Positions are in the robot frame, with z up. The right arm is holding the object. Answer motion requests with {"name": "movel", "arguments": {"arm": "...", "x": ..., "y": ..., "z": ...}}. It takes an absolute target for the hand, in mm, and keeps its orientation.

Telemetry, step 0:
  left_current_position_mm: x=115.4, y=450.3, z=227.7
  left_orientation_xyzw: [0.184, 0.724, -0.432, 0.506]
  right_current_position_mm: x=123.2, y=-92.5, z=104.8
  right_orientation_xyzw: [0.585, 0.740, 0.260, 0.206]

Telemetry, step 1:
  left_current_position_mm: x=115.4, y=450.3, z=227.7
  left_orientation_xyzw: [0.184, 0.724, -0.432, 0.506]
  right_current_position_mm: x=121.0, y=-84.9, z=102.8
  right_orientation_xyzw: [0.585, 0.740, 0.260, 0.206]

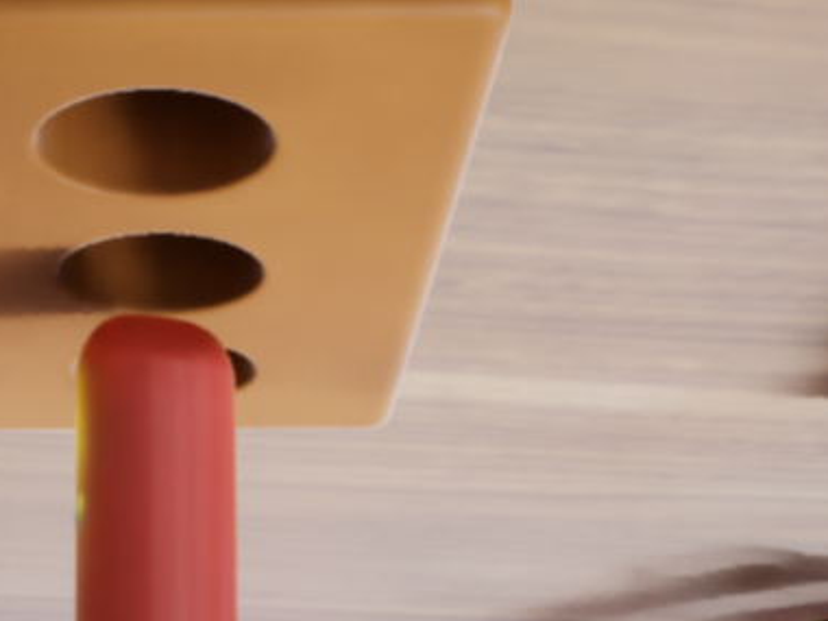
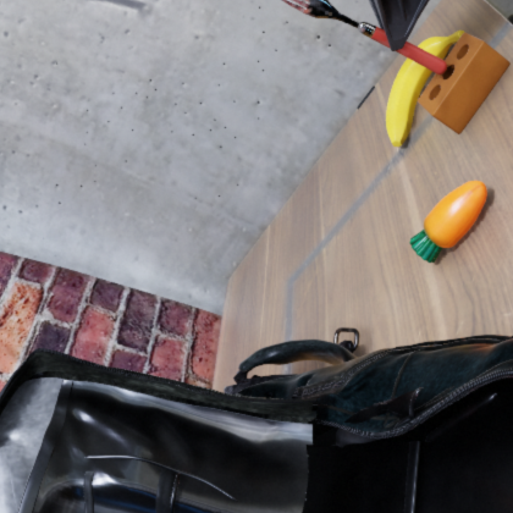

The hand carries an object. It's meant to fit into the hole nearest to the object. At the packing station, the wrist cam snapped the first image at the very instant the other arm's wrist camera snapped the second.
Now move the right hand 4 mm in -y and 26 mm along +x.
{"name": "movel", "arguments": {"arm": "right", "x": 147.0, "y": -88.9, "z": 102.8}}
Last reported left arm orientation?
[0.184, 0.724, -0.432, 0.506]
